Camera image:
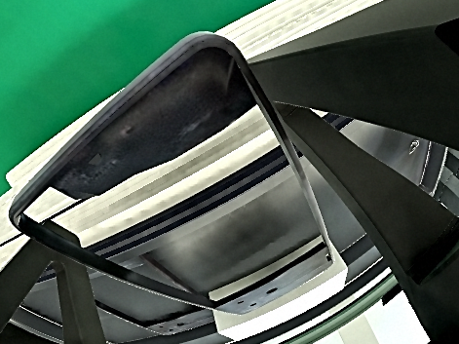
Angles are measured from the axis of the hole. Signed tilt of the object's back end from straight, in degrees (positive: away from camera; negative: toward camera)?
-4°
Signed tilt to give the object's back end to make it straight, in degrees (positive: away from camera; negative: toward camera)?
+4°
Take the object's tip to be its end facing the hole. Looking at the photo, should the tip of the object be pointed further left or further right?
It should be pointed further left.
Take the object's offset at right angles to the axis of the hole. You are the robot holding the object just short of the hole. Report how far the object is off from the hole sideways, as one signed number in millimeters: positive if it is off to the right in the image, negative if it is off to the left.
+3.1 mm
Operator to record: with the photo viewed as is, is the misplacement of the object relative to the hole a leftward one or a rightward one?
Rightward
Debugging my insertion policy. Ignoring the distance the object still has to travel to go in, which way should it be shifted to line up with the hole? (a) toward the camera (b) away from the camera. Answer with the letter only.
b
